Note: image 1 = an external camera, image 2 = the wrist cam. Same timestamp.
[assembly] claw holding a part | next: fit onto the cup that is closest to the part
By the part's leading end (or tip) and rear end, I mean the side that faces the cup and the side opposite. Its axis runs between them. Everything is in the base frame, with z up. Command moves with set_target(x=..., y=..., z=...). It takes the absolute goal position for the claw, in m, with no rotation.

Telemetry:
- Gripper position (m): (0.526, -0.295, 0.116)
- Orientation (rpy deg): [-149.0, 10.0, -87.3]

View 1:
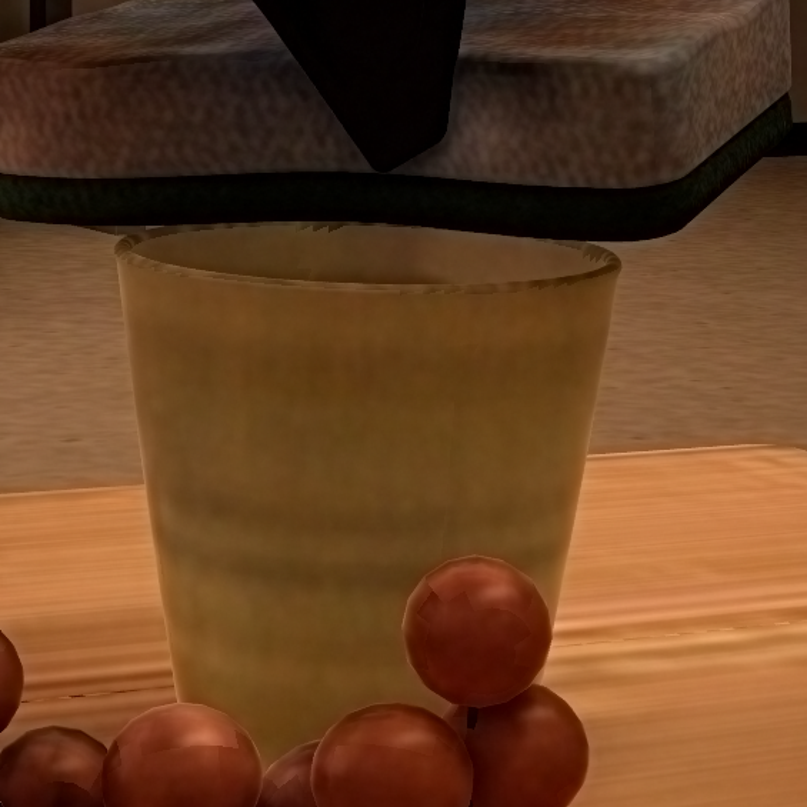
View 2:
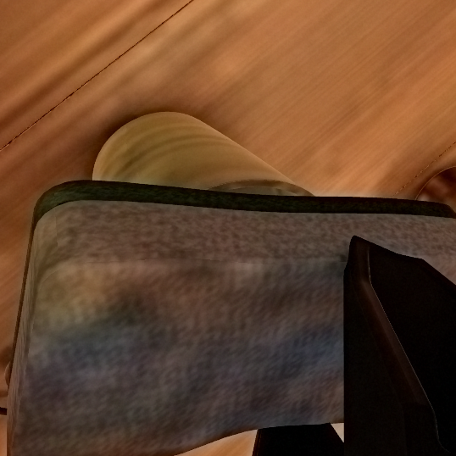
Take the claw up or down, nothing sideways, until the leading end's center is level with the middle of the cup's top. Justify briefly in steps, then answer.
Now at (0.526, -0.295, 0.116)
Move by (0.000, 0.000, -0.010)
x: 0.526 + 0.000 = 0.526
y: -0.295 + 0.000 = -0.295
z: 0.116 - 0.010 = 0.106
So: set_target(x=0.526, y=-0.295, z=0.106)
